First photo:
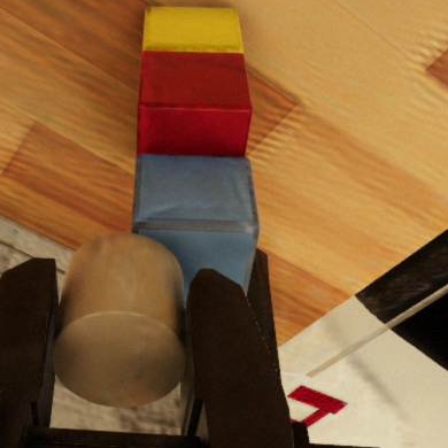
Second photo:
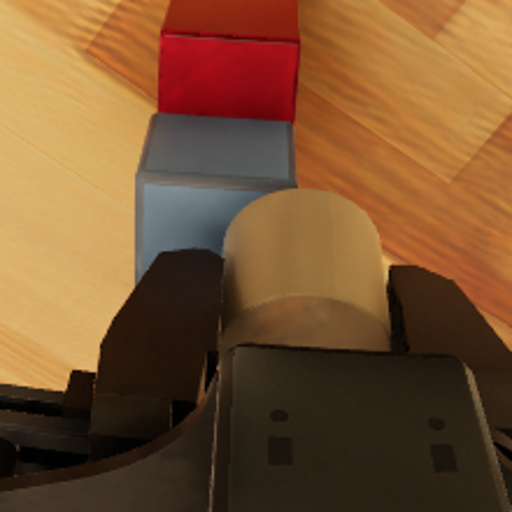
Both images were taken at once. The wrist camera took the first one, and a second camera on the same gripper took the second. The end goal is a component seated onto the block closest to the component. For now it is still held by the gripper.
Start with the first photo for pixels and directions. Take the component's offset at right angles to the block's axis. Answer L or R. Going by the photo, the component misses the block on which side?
L
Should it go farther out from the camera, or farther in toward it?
Farther in toward the camera, 2 mm.
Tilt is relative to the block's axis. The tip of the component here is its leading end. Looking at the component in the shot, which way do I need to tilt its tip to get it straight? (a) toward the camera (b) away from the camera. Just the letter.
a
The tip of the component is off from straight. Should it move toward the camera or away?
toward
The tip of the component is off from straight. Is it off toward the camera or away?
away
